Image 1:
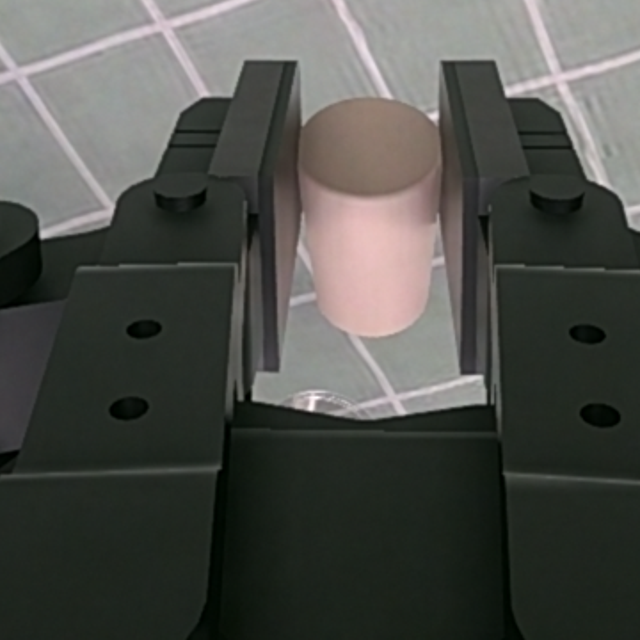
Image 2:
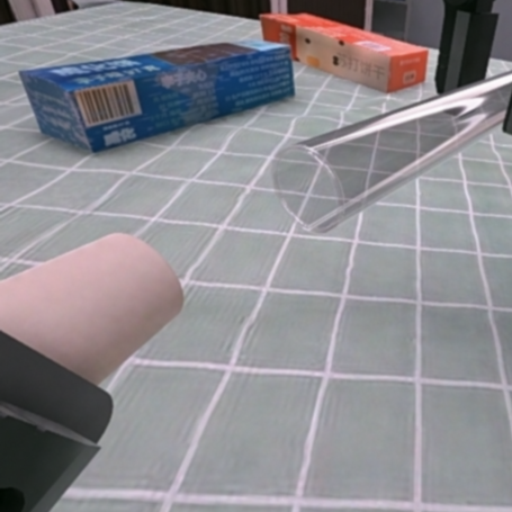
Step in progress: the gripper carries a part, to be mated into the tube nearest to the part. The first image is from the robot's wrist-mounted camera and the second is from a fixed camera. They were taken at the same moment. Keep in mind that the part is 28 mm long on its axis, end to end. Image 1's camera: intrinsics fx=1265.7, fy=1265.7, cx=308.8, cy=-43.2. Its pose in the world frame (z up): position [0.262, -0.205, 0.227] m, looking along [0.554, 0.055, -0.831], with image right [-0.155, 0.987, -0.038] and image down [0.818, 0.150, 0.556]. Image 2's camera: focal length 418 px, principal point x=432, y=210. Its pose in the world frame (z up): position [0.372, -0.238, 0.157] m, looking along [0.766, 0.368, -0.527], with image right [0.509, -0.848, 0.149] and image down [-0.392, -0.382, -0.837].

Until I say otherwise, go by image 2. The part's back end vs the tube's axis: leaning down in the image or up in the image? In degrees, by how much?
Down, 7°
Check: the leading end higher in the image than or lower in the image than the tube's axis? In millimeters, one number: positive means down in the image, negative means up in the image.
1.3
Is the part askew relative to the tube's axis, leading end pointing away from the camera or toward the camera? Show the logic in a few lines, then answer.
If it were straight, the part would be seen about 73° from end-on
It's seen about 64° from end-on
Its back end leans 73 - 64 = 9° toward the camera, so its leading end points away from the camera
So: Away
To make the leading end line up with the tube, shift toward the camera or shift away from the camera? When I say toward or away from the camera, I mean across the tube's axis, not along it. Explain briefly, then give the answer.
Image 2: leading end at x=145, y=275, tube at x=304, y=191
Image 1: leading end at x=371, y=293, tube at x=323, y=445
Let g be the gap along the axis, d the offset away from image 2's camera, and s the offset downward in image 2
s ≈ 1.3 mm
In image 2 it looks 26.7 mm out along the axis: 0.79 g + 0.61 d - 0.01 s = 26.7
In image 1 it looks 1.0 mm across the axis (right is positive): 0.63 d - 0.78 s = 1.0
Solving: g = 31.3 mm, d = 3.2 mm
So: Toward
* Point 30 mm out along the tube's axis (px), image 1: x=358, y=314
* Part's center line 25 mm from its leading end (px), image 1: x=369, y=160
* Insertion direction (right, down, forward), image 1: [-0.15, 0.81, 0.56]
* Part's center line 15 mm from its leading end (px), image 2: x=35, y=344
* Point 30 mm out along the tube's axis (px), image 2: x=155, y=260
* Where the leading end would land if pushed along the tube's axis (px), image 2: x=298, y=201
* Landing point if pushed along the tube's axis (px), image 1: x=334, y=429
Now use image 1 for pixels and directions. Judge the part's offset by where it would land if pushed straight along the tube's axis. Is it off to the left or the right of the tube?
right
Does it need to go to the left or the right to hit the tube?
left
